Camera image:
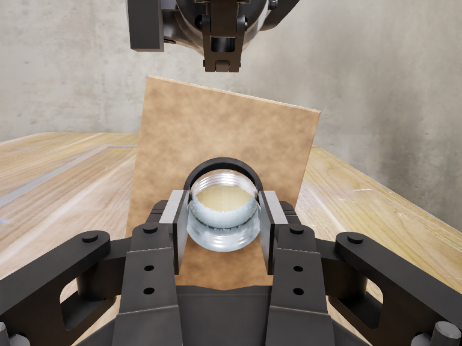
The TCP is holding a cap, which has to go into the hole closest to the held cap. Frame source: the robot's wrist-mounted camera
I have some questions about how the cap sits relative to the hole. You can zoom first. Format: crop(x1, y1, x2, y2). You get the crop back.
crop(170, 110, 290, 230)
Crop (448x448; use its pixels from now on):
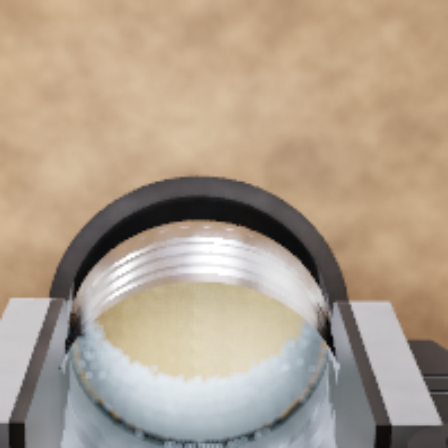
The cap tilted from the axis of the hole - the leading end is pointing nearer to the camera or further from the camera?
Nearer
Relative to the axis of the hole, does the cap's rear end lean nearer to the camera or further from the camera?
Further
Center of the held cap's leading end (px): (199, 337)
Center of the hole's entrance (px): (198, 323)
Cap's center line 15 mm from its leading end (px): (200, 396)
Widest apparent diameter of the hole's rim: 263 px
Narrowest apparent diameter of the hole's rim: 247 px
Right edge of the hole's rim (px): (330, 314)
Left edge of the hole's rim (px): (67, 332)
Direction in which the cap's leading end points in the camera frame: [-0.02, -0.41, 0.91]
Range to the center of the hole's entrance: 17.1 cm
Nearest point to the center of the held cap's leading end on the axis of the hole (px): (199, 336)
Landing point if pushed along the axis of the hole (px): (198, 324)
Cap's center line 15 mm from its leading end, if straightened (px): (202, 377)
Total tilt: 10°
